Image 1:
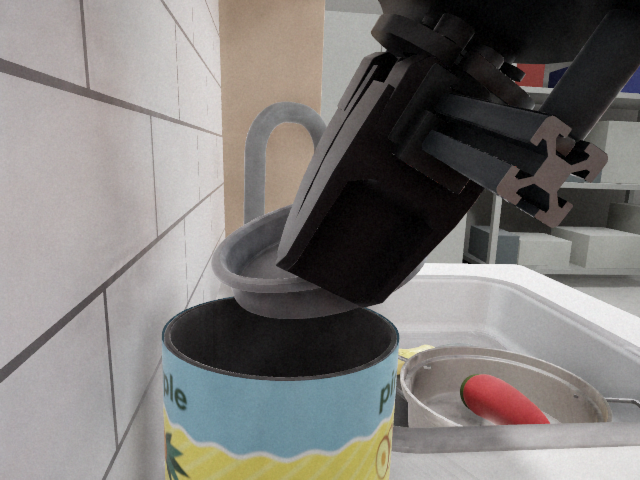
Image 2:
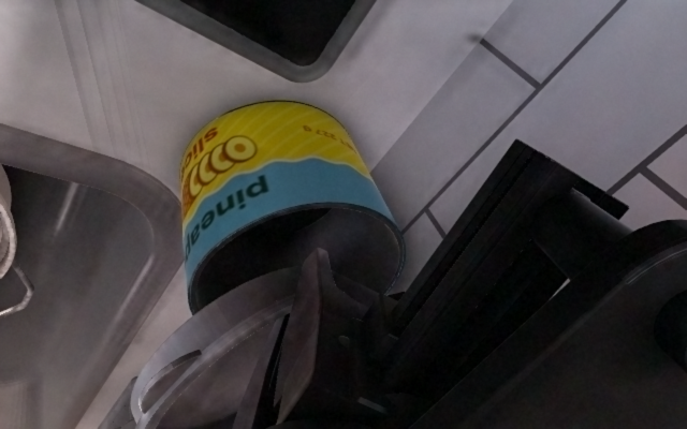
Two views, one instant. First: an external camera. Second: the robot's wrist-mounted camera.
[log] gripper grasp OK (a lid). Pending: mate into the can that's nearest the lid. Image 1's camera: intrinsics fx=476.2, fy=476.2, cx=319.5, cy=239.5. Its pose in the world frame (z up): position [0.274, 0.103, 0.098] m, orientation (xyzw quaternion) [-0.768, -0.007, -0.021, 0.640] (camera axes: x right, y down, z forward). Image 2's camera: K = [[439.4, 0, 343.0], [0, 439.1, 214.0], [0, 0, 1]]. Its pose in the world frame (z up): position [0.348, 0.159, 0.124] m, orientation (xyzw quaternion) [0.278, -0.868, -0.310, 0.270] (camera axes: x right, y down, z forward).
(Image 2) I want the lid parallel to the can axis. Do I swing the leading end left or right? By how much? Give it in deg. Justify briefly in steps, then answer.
Leading end at [249, 350]
10 mm back along its center line: [269, 380]
If it were straight, that would be at [256, 386]
The difference has a component of 13.8 px right
At about 4.18 px/mm, that's 13.8 / 4.18 = 3.3 mm
Its back end leans asin(3.3 / 10) = 19° that way, so its leading end points left
=> 19° right
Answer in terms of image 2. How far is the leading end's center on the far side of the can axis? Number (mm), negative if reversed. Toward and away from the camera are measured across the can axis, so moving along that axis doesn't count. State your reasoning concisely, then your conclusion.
Image 2: leading end at [249, 350], can at [303, 284]
Image 1: leading end at [329, 264], can at [283, 326]
Let g be the gap along the axis, d the offset away from image 2's camera, and s the offset to the right in image 2
s ≈ -18.3 mm
In image 2 it looks 12.0 mm out along the axis: 0.82 g + 0.57 d + 0.05 s = 12.0
In image 1 it looks 13.4 mm across the axis (right is positive): -0.66 d - 0.75 s = 13.4
Solving: g = 15.4 mm, d = 0.5 mm
=> 0.5
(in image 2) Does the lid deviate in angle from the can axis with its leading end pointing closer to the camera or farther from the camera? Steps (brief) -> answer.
If it were straight, the lid would be seen about 61° from end-on
It's seen about 64° from end-on
Its back end leans 64 - 61 = 3° farther from the camera, so its leading end points closer to the camera
=> Closer
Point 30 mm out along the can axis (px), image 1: [286, 220]
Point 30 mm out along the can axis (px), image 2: [332, 380]
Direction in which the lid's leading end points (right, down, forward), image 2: [-0.60, -0.61, 0.52]
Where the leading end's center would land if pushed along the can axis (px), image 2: [241, 302]
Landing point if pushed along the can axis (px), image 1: [327, 312]
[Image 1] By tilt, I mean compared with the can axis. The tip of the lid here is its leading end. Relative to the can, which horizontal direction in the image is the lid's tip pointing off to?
Right
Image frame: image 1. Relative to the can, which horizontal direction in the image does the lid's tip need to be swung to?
Left
